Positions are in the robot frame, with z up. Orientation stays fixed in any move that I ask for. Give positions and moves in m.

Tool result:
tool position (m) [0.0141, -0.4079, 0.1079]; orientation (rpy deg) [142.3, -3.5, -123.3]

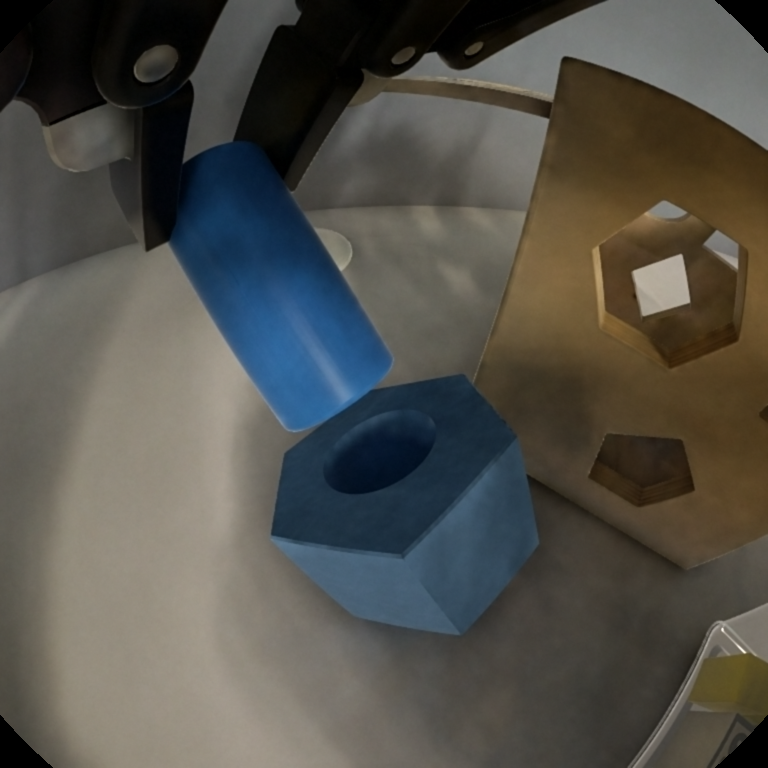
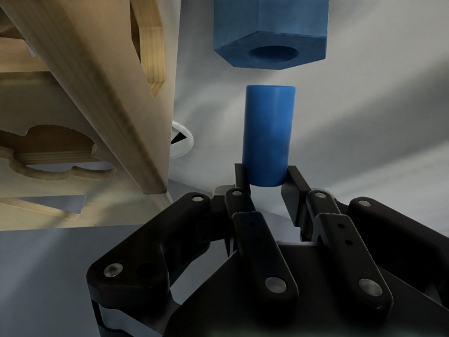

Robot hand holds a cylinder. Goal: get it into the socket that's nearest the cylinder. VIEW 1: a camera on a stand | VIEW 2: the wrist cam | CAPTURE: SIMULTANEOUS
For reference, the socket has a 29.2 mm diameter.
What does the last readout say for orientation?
[142.3, -3.5, -123.3]
